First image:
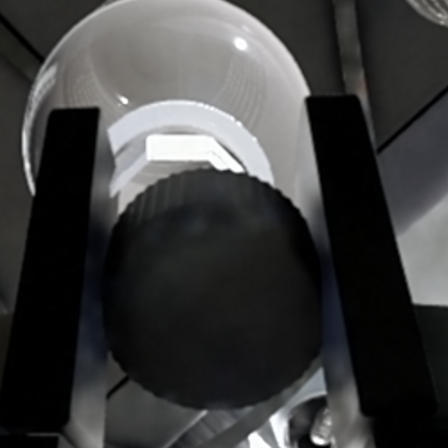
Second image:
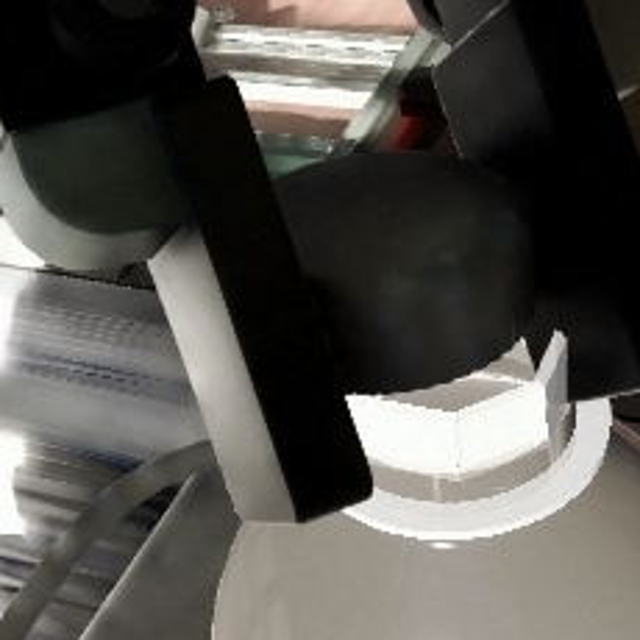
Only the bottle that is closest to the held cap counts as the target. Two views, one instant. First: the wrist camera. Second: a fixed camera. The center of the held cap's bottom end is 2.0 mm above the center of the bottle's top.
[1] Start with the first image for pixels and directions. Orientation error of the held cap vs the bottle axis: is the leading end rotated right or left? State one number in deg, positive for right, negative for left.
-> 5

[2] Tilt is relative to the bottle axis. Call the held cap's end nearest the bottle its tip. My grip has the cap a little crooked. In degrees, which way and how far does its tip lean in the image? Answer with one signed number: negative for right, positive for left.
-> -5°

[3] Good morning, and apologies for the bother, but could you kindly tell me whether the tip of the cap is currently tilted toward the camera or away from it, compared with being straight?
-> Toward

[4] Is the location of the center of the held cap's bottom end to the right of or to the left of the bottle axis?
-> Right

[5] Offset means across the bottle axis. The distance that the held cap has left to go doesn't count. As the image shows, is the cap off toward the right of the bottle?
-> Yes

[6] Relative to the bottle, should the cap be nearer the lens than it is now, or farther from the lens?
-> Nearer
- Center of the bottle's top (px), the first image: x=179, y=228
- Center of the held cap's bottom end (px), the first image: x=211, y=263
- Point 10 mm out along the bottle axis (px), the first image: x=182, y=261
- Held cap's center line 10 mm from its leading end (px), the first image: x=213, y=310
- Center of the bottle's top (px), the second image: x=445, y=336
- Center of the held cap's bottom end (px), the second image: x=383, y=312
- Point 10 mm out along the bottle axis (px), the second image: x=437, y=254
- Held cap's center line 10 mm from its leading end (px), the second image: x=375, y=223
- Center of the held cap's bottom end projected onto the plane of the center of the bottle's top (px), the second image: x=386, y=328
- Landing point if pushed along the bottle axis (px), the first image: x=210, y=257
